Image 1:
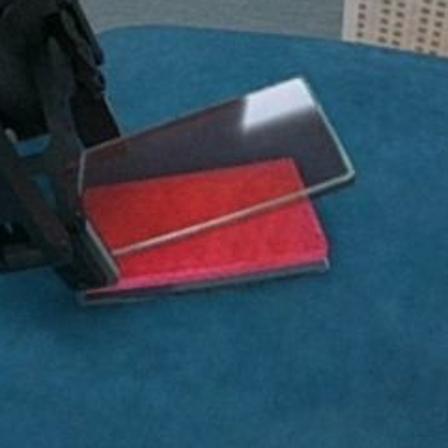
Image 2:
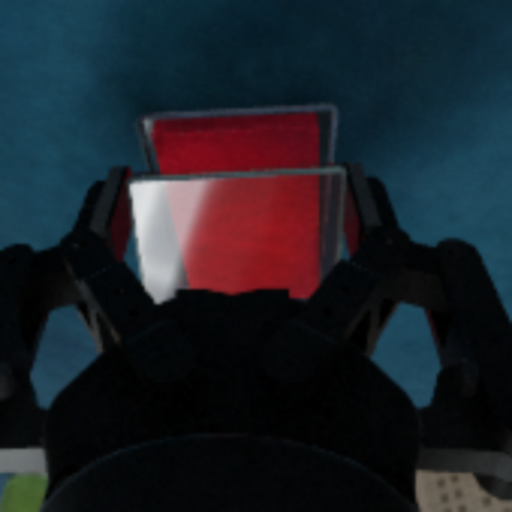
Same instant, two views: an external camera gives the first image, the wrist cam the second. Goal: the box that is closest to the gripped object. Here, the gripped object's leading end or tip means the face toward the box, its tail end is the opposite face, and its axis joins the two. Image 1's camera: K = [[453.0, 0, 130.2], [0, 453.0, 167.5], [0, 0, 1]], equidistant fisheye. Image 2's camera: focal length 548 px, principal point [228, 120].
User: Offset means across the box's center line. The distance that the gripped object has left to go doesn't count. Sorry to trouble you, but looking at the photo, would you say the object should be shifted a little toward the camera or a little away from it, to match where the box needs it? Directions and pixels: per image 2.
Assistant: toward

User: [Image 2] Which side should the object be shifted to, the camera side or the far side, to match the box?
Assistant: The camera side, 3 mm.

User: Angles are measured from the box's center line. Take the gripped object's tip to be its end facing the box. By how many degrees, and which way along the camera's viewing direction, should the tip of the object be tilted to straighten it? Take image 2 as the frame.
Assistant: 16° toward the camera

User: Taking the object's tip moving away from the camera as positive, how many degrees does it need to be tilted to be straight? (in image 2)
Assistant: -16°
